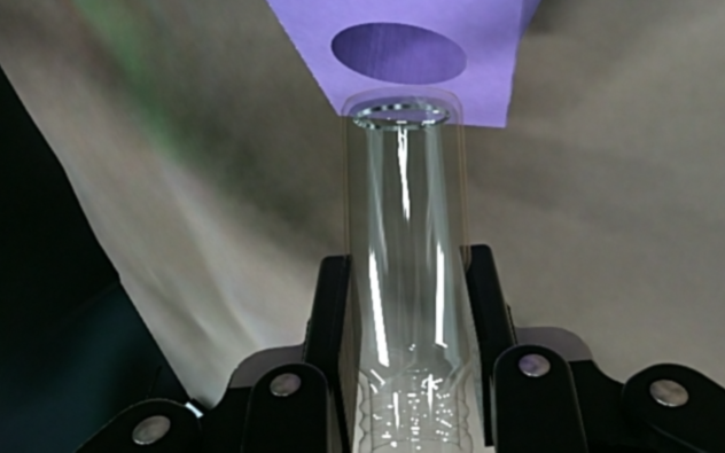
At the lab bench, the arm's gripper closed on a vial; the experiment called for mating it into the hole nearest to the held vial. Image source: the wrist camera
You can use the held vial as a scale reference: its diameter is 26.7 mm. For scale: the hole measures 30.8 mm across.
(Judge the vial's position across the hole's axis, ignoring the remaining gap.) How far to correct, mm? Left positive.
2 mm
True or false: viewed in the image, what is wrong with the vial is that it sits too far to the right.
True
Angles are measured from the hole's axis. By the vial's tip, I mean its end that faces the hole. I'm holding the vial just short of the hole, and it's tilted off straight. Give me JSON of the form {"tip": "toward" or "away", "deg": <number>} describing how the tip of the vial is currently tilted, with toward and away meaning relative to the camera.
{"tip": "toward", "deg": 6}
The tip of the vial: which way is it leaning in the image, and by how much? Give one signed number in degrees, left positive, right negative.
9°
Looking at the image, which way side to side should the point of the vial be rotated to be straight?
Right
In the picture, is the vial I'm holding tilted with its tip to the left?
Yes
